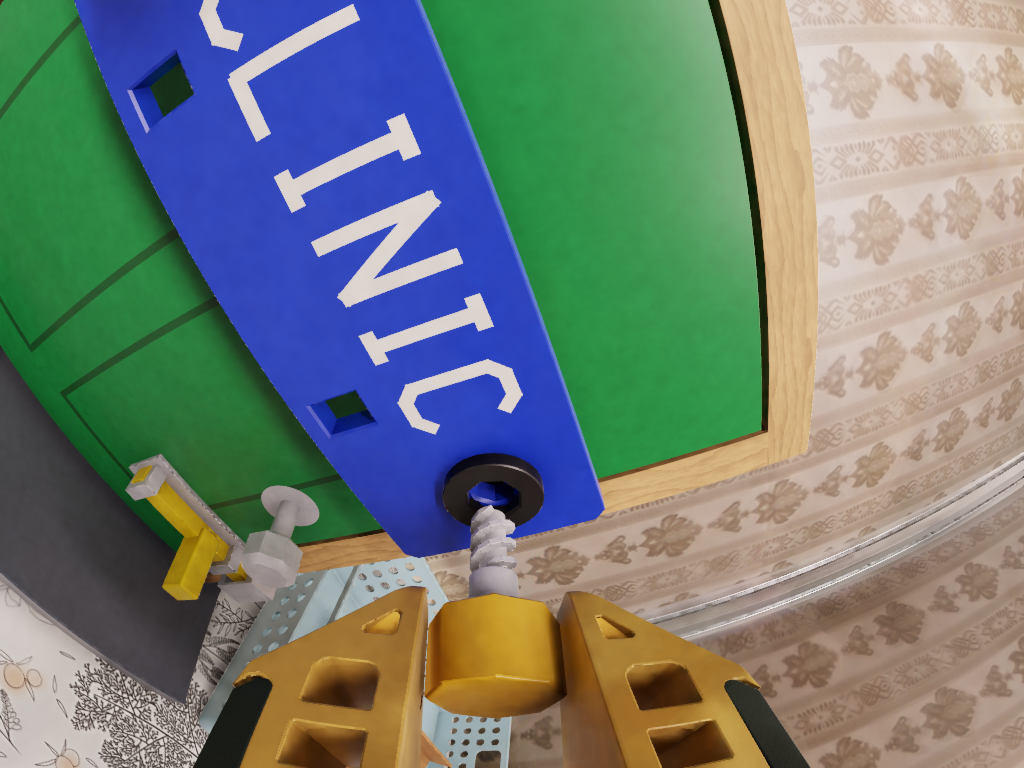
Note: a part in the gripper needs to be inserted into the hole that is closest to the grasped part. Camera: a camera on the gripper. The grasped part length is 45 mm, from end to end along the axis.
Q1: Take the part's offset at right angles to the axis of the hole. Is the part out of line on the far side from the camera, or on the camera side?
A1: On the far side from the camera, 2.7 mm.
